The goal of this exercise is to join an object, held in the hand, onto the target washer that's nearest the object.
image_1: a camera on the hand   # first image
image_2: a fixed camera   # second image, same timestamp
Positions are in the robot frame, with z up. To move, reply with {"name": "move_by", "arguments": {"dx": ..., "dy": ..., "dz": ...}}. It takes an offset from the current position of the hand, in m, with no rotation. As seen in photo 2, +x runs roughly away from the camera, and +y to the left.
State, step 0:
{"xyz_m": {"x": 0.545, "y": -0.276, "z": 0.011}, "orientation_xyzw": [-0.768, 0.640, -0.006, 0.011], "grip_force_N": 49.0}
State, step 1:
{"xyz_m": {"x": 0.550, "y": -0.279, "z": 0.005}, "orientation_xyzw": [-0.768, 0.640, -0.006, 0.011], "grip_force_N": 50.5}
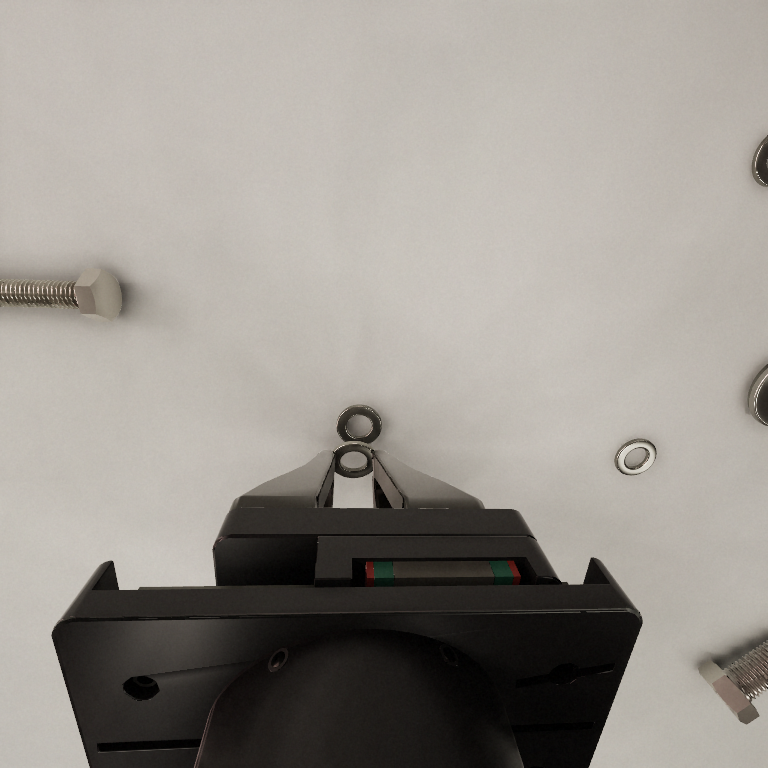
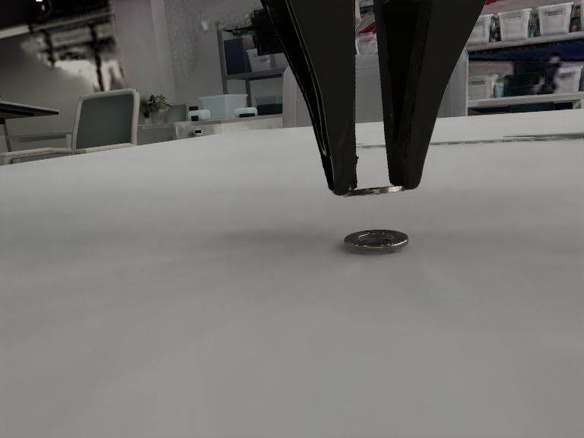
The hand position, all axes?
{"x": 0.550, "y": -0.279, "z": 0.005}
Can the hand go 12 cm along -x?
{"name": "move_by", "arguments": {"dx": -0.120, "dy": 0.000, "dz": 0.000}}
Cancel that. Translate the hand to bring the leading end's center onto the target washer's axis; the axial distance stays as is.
{"name": "move_by", "arguments": {"dx": -0.009, "dy": 0.001, "dz": 0.000}}
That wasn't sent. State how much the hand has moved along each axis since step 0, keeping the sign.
{"x": 0.005, "y": -0.003, "z": -0.006}
